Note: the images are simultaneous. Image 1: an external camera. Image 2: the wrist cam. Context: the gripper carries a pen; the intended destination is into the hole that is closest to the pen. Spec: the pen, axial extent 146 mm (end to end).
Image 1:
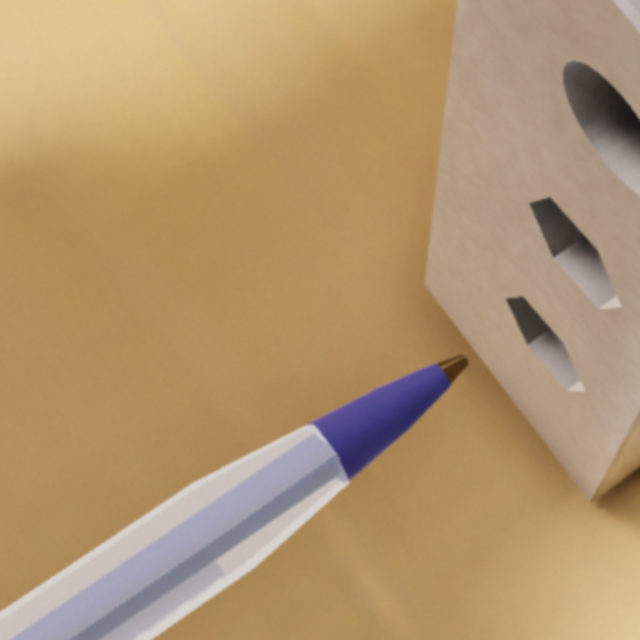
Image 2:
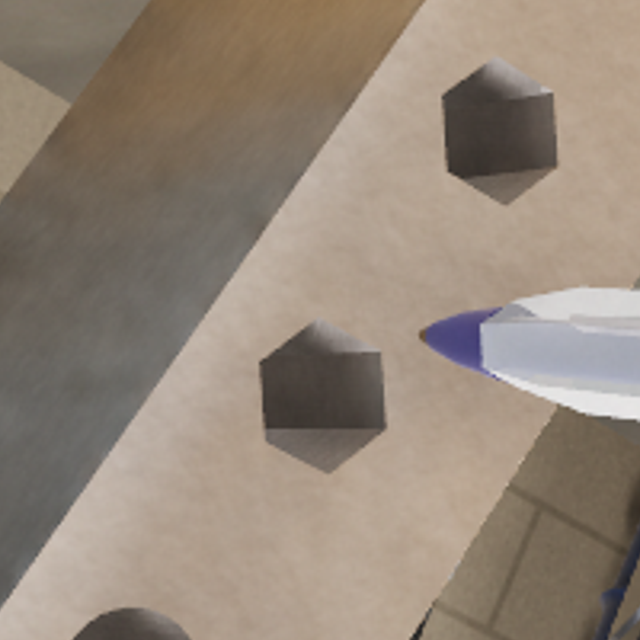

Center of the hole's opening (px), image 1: (574, 254)
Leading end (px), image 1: (466, 358)
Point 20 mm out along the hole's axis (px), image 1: (361, 406)
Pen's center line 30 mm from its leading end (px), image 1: (129, 588)
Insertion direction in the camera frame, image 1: [0.78, -0.52, 0.33]
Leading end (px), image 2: (423, 335)
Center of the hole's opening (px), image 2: (323, 396)
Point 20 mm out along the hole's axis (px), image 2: (465, 393)
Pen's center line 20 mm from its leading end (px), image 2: (567, 349)
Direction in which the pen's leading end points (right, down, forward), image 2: [-0.59, -0.06, 0.81]
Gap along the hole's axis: 10.6 mm
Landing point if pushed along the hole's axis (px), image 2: (350, 338)
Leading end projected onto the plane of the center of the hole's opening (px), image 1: (574, 280)
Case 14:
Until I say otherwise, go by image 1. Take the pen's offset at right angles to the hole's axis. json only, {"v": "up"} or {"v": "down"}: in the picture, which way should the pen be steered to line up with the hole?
{"v": "up"}
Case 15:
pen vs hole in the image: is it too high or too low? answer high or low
low
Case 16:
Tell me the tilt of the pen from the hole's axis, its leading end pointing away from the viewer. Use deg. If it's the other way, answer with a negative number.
4
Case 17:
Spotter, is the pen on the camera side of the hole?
No
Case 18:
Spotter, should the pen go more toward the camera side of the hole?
Yes
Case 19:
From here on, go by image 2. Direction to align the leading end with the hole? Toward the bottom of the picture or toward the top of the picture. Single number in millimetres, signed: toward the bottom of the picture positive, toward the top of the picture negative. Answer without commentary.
4.2
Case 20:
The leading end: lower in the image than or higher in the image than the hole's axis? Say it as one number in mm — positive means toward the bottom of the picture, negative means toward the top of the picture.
-4.2
